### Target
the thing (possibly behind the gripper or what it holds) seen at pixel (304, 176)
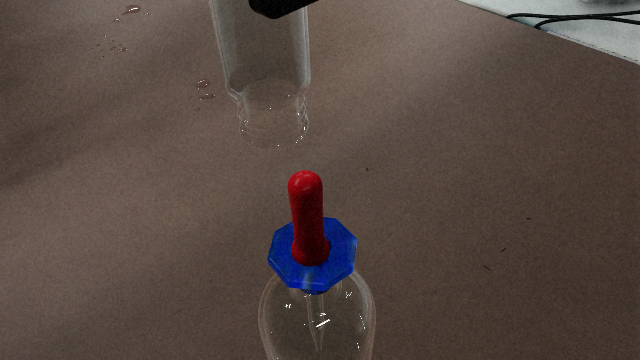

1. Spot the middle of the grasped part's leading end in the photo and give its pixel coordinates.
(274, 128)

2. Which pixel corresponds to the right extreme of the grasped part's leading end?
(308, 125)

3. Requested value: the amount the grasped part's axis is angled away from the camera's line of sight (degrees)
52.3

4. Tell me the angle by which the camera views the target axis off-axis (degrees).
46.1

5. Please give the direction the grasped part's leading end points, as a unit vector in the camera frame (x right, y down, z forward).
[0.04, 0.72, 0.70]

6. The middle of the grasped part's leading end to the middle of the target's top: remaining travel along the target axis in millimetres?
16.7 mm

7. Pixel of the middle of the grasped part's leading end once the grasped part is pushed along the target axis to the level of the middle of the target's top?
(279, 165)

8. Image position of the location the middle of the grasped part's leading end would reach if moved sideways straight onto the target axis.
(301, 139)

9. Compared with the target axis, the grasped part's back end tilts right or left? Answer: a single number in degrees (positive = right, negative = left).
+0.2

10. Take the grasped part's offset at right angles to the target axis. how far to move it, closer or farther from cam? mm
closer, 7.0 mm

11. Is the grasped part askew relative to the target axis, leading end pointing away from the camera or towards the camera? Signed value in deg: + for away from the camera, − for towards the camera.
-0.3
